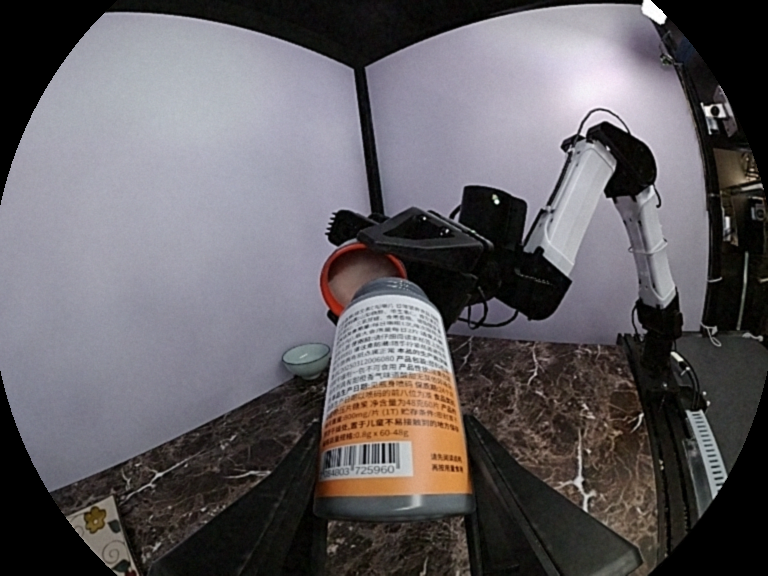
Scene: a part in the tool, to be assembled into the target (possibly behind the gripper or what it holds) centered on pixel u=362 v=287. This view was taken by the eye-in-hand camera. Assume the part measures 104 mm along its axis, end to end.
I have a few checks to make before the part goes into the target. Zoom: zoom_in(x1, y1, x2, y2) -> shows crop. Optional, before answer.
zoom_in(150, 166, 560, 576)
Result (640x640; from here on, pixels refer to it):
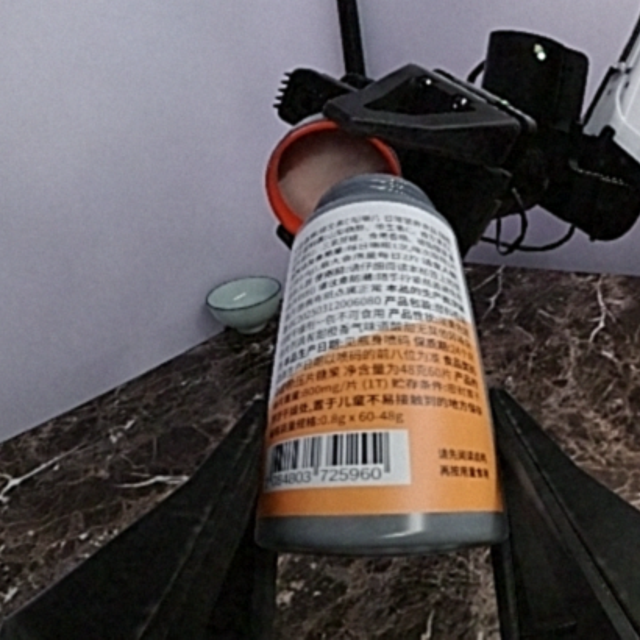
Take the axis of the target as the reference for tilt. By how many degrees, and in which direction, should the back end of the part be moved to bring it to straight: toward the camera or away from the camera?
15.0°, toward the camera
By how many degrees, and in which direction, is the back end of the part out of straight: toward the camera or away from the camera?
15.0°, away from the camera
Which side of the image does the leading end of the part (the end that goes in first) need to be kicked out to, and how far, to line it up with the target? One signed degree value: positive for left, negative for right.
-1.8°
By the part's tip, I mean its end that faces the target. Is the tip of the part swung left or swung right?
It's swung left.
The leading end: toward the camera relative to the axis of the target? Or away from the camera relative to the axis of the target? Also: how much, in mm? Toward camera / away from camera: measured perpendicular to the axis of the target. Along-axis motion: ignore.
Away, 5.7 mm
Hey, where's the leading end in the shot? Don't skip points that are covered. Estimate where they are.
(374, 221)
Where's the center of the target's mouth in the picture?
(332, 190)
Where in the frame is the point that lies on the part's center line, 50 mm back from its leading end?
(377, 347)
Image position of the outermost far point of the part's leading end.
(368, 262)
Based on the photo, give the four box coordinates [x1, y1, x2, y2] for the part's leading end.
[313, 171, 434, 262]
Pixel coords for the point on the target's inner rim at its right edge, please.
(395, 195)
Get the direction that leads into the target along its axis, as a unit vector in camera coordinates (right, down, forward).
[0.01, -0.39, 0.92]
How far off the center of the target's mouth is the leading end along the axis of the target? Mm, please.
11.5 mm
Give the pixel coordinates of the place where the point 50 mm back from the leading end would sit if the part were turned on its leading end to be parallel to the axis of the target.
(376, 314)
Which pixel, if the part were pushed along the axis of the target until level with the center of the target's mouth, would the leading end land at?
(373, 207)
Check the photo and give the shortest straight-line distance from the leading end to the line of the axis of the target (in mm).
16.7 mm
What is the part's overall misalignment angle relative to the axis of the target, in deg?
15.1°
